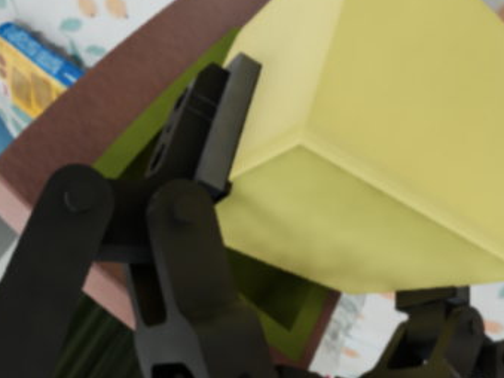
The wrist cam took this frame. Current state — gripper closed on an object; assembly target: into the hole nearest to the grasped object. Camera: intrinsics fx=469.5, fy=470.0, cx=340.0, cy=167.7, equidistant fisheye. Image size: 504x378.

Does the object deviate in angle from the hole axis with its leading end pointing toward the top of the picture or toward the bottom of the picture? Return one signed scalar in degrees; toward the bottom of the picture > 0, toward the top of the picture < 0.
-1
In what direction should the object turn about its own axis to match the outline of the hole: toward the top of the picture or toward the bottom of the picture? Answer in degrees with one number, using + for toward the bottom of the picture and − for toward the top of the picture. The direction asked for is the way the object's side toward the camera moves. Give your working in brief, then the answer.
Across its leading end, its midline runs from (198, 113) to (367, 204)
Matched to the hole, that would run from (214, 88) to (359, 229)
So it's rolled about 17° toward the bottom of the picture
Answer: -17
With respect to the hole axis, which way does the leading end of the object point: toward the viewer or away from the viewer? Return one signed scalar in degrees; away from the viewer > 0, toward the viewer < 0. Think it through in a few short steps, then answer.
Leading end at (290, 163)
50 mm back along its center line: (397, 114)
If it were straight, that would be at (407, 107)
The difference has a component of 11.0 px toward the viewer
At about 2.09 px/mm, that's 11.0 / 2.09 = 5.3 mm
Its tail end leans asin(5.3 / 50) = 6° that way, so its leading end points away from the viewer
Answer: 6
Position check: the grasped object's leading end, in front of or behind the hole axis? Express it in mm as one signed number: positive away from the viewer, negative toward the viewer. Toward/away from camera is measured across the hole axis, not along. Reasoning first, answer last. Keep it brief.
Leading end at (290, 163), hole at (259, 181)
Gap along the axis ≈ 14.2 mm
Pushed straight in, it lands at (266, 175)
Its miss has a component of 8.8 px away from the viewer
Scale that way ≈ 2.23 px/mm
Offset = 8.8 / 2.23 = 3.9 mm
Answer: 3.9
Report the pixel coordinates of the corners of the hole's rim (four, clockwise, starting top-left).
(237, 46), (362, 179), (290, 332), (112, 183)
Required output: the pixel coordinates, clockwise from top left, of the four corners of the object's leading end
(234, 31), (382, 126), (349, 295), (158, 216)
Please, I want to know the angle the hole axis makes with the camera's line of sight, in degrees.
38
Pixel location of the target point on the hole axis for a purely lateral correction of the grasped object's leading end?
(283, 170)
